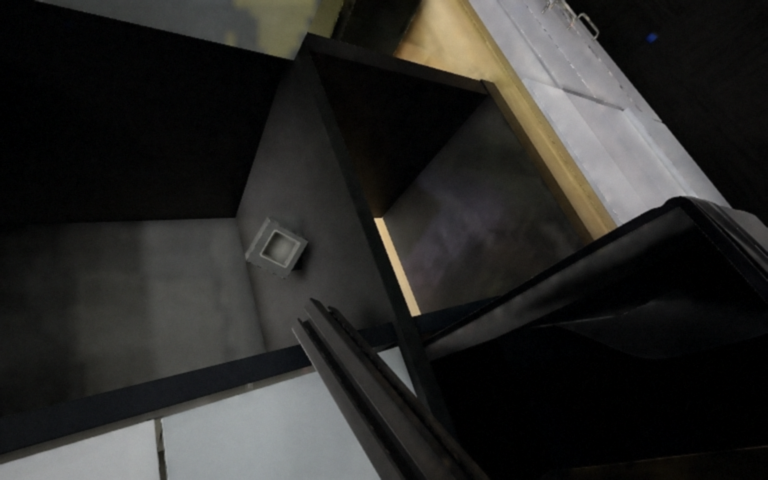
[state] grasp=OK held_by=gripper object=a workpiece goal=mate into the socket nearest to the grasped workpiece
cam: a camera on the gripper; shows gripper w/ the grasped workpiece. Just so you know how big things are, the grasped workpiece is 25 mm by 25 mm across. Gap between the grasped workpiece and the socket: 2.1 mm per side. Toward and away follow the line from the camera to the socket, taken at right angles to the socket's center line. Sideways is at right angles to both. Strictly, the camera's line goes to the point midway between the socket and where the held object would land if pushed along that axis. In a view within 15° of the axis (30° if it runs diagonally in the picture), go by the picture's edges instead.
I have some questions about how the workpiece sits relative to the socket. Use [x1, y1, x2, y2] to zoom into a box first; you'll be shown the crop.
[230, 210, 430, 410]
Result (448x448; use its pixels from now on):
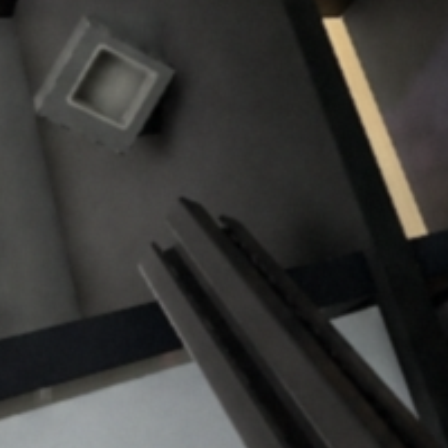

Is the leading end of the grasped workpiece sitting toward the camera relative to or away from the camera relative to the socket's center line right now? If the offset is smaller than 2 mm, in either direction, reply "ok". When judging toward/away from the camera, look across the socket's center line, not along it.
Away

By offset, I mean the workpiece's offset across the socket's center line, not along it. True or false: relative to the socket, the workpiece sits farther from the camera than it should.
True

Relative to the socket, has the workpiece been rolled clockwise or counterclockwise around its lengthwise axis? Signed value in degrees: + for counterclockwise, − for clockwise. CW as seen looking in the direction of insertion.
-1

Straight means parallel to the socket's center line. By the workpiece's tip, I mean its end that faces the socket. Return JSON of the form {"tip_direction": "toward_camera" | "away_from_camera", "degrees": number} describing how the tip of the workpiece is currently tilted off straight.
{"tip_direction": "toward_camera", "degrees": 7}

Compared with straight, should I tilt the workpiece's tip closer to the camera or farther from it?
Farther from the camera.

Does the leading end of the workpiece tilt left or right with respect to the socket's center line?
Left

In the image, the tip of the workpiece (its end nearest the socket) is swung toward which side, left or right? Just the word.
left

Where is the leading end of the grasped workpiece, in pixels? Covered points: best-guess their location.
(191, 244)

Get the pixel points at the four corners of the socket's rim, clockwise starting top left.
(101, 47), (154, 75), (124, 126), (69, 99)

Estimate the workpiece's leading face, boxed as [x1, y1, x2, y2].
[135, 195, 243, 291]

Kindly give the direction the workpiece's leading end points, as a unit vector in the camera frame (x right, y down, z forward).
[-0.49, -0.27, 0.83]

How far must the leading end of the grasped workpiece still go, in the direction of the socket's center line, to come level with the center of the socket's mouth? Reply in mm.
Hard to tell from nearly end-on: about 135 to 177 mm. A look from the side would settle it.

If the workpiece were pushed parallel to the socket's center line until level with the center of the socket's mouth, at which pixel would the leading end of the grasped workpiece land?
(122, 111)

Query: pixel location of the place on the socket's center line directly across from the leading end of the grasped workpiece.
(178, 209)
